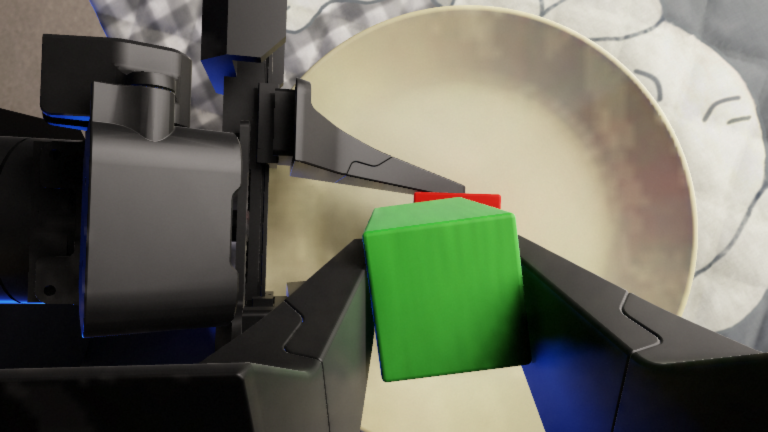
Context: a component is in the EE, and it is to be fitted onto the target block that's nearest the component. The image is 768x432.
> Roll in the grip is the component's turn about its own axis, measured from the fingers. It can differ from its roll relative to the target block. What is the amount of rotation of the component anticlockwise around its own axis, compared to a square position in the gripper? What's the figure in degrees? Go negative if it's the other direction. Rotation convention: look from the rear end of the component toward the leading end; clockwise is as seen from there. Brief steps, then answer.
Across its leading end, its midline runs from [379, 252] to [466, 240]
Square in the fingers, that would run from [378, 247] to [467, 245]
So it's rolled about 6° anticlockwise
Final answer: +6
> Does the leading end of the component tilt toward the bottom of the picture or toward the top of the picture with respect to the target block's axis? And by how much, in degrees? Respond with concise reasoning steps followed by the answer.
Leading end at [422, 246]
50 mm back along its center line: [438, 279]
If it were straight, that would be at [413, 260]
The difference has a component of 19.3 px toward the bottom of the picture
At about 4.64 px/mm, that's 19.3 / 4.64 = 4.2 mm
Its rear end leans asin(4.2 / 50) = 5° that way, so its leading end points toward the top of the picture
Final answer: up, 5°
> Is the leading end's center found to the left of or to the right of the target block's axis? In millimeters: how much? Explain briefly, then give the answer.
Leading end at [422, 246], target block at [455, 236]
Gap along the axis ≈ 27.9 mm
Pushed straight on, it lands at [425, 242]
Its miss has a component of 29.8 px to the left
Scale that way ≈ 2.74 px/mm
Offset = 29.8 / 2.74 = 10.9 mm
Final answer: left, 10.9 mm
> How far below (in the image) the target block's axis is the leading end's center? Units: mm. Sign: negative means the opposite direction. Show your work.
Leading end at [422, 246], target block at [455, 236]
Gap along the axis ≈ 27.9 mm
Pushed straight on, it lands at [425, 242]
Its miss has a component of 5.8 px toward the bottom of the picture
Scale that way ≈ 2.72 px/mm
Offset = 5.8 / 2.72 = 2.1 mm
Final answer: +2.1
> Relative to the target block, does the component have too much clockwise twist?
No.
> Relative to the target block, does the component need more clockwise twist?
Yes.
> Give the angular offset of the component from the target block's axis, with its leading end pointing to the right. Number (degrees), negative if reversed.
-6
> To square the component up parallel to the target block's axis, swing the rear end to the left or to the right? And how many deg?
left, 6°
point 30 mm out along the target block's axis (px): [458, 240]
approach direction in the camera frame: [0.12, 0.00, 0.99]
